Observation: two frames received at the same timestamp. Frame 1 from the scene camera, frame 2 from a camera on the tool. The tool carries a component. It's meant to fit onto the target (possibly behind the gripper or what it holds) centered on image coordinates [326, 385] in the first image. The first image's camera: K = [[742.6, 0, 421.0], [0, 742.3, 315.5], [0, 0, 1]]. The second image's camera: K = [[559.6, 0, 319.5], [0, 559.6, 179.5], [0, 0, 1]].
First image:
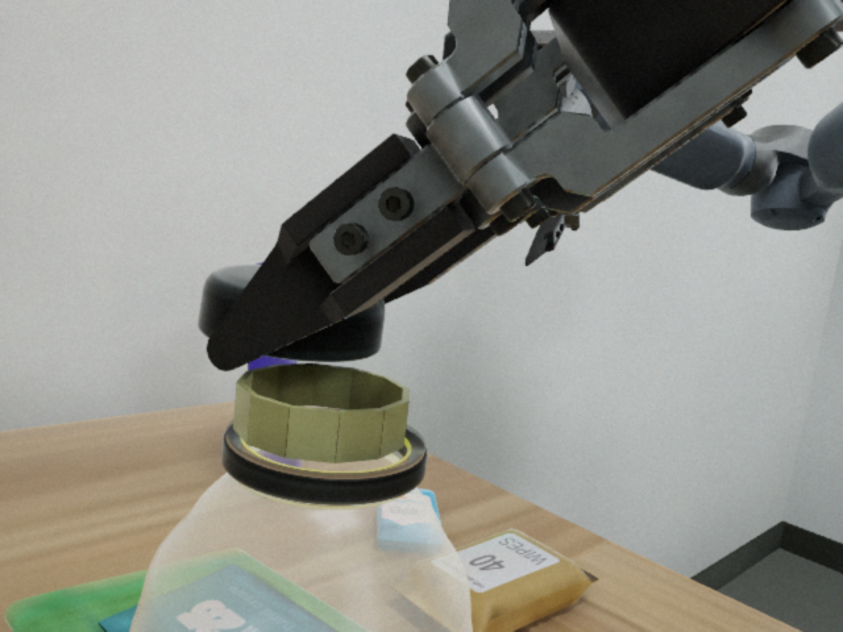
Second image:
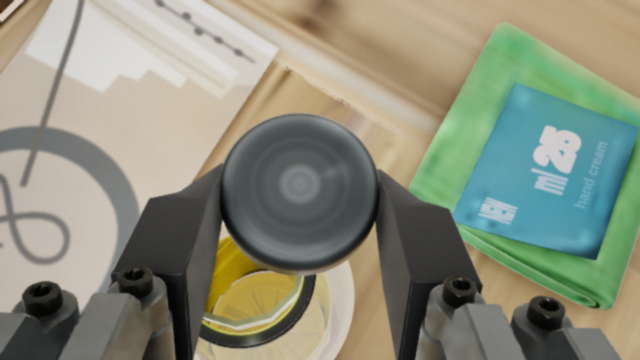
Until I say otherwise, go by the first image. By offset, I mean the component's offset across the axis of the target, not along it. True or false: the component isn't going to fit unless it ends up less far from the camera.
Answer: True
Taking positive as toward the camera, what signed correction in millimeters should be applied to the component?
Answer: +19 mm
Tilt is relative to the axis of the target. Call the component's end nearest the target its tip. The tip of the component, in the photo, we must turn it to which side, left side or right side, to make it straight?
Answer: right
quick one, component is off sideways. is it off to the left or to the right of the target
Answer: to the left
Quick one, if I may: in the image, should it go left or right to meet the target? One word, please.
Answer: right
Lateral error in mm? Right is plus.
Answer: -8 mm
